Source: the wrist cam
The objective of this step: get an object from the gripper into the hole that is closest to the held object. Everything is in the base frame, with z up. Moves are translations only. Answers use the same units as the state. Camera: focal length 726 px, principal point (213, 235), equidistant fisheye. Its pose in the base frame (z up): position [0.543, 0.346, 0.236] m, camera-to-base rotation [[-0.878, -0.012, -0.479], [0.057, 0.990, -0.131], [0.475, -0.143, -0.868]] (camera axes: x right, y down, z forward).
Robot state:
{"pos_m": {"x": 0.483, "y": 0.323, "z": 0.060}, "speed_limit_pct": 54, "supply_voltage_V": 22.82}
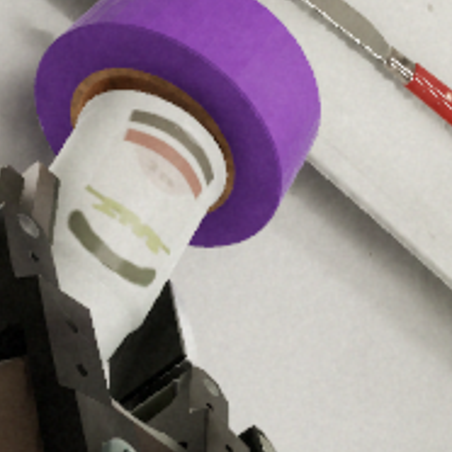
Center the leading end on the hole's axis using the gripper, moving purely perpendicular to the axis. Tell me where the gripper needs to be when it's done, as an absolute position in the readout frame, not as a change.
{"x": 0.484, "y": 0.323, "z": 0.055}
